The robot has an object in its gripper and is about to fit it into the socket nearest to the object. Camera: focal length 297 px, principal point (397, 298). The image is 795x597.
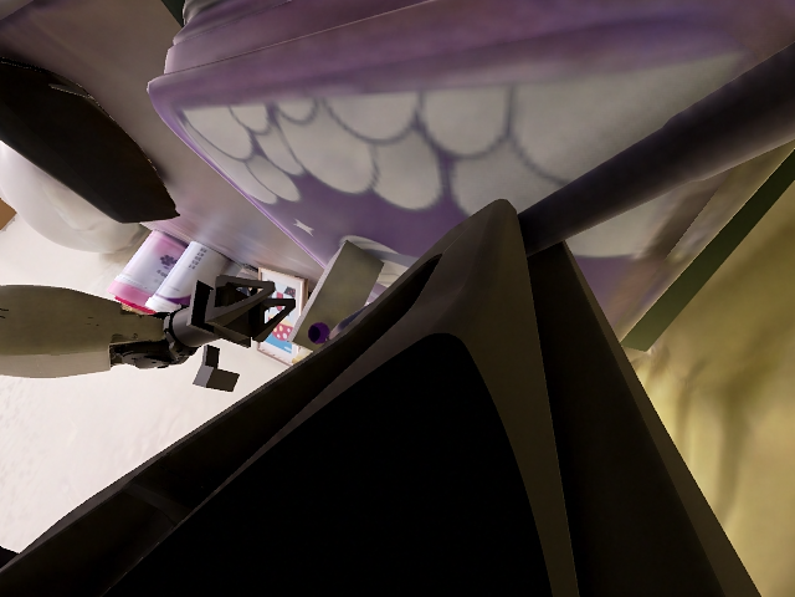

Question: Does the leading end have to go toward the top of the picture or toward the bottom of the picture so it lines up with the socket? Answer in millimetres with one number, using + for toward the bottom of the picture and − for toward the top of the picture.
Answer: -3
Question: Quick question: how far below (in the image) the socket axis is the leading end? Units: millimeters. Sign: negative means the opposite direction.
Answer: 3
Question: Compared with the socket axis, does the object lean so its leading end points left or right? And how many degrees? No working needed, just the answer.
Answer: 10° left
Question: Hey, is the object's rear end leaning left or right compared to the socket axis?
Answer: Right
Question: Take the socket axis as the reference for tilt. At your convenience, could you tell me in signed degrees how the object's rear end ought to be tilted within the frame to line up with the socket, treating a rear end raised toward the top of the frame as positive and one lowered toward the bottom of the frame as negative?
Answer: -11°
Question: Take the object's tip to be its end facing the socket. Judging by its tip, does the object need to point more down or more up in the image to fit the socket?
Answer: up
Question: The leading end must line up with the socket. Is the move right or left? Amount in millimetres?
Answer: 3 mm left
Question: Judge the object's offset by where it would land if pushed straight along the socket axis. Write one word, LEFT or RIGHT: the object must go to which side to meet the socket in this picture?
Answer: LEFT
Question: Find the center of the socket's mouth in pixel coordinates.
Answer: (319, 333)
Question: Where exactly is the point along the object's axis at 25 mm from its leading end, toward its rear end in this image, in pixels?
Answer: (350, 326)
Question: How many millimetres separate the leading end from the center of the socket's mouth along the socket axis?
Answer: Hard to tell when looking along the axis: roughly 0 to 13 mm. A side view would help.
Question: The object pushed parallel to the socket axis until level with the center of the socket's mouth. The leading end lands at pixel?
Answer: (325, 339)
